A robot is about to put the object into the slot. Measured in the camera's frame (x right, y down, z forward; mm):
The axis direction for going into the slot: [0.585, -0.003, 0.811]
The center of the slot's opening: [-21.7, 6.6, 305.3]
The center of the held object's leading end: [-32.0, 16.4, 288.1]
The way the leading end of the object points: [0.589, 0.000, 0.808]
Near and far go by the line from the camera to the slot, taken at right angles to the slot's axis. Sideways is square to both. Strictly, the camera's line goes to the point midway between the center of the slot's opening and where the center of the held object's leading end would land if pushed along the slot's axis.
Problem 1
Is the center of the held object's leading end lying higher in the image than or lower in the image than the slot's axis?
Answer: lower

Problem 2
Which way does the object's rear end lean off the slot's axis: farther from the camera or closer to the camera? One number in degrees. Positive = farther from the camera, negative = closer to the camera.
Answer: 0

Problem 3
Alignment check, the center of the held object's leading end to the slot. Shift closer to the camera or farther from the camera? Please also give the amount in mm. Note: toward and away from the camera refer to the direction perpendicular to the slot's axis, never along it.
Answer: farther, 1.0 mm
